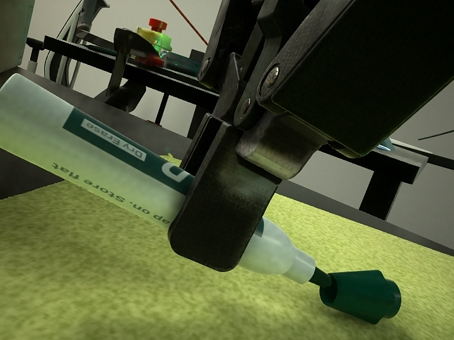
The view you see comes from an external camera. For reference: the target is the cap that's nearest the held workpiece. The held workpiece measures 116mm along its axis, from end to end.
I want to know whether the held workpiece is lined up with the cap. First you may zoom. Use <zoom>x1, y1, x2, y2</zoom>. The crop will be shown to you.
<zoom>220, 120, 440, 340</zoom>
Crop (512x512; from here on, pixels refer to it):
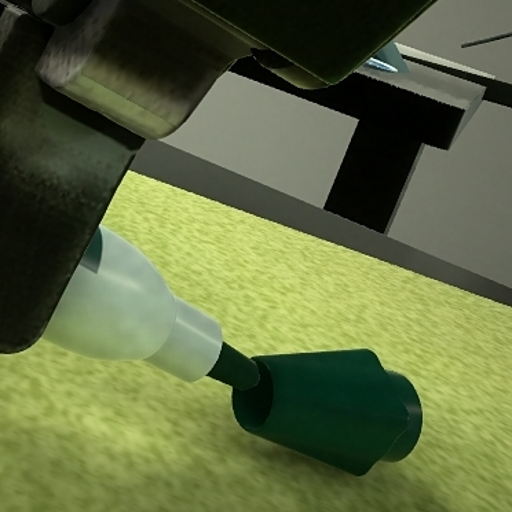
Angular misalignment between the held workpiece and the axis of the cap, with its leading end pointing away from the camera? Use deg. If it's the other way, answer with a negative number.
7.6
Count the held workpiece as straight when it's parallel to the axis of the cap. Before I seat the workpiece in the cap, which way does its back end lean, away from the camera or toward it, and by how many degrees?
Toward the camera, by 7.6 degrees.
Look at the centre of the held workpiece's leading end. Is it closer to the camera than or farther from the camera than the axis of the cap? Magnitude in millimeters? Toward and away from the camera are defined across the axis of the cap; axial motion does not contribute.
closer, 11.8 mm
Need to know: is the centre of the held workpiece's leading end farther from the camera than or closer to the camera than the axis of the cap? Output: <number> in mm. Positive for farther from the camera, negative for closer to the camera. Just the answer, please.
-11.8
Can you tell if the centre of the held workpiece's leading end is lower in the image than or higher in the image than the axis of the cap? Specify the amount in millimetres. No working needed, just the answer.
higher, 2.1 mm
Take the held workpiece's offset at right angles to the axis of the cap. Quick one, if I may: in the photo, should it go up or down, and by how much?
Down, 2.1 mm
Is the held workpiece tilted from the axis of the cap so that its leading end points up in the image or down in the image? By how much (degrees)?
down, 14.5°
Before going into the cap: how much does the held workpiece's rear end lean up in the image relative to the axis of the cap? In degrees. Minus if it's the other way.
14.5
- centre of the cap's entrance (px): (252, 394)
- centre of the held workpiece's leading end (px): (255, 380)
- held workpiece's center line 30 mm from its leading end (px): (102, 298)
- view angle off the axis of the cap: 54.9°
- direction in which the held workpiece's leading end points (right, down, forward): [0.79, 0.48, 0.38]
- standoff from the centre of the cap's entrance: 8.0 mm
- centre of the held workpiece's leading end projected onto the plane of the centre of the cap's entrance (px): (299, 387)
